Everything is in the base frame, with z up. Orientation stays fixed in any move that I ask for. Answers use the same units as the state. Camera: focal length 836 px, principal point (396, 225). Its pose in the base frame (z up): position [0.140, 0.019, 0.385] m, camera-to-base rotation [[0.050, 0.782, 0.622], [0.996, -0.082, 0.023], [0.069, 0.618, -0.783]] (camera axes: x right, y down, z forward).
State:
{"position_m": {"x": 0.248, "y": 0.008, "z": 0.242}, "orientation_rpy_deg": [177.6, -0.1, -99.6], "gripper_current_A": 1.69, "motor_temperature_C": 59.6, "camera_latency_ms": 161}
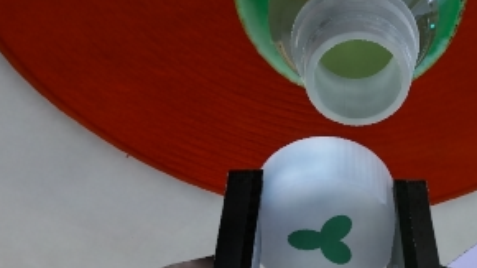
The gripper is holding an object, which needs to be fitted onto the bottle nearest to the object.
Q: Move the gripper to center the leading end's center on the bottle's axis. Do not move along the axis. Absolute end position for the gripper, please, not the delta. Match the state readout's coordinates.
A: {"x": 0.237, "y": 0.017, "z": 0.242}
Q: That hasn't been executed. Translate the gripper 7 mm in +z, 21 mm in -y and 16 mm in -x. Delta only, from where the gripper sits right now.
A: {"x": -0.016, "y": -0.021, "z": 0.007}
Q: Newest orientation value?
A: [177.6, -0.1, -99.6]
